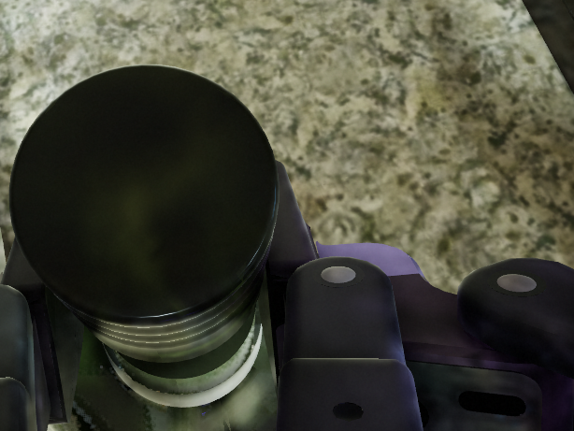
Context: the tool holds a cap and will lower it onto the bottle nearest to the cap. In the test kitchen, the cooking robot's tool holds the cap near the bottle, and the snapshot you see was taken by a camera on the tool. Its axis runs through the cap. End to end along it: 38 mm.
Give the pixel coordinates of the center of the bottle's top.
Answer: (175, 296)
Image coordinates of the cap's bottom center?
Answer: (162, 258)
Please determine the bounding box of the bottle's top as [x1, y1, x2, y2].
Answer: [96, 220, 256, 379]
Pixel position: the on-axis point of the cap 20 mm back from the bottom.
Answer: (152, 225)
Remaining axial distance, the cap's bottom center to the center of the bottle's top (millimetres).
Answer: Hard to tell from nearly end-on: about 16 to 33 mm. A look from the side would settle it.
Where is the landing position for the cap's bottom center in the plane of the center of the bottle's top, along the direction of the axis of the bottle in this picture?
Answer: (169, 287)
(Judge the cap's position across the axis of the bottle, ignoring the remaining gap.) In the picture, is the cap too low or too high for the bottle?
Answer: It's too high in the picture.
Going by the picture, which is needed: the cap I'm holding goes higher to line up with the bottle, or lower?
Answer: lower
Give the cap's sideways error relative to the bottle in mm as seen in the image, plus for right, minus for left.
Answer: -1.1 mm
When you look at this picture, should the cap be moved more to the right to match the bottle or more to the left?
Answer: right
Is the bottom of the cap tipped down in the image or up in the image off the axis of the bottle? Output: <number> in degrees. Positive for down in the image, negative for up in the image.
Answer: -1
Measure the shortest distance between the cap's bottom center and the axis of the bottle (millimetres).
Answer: 2.1
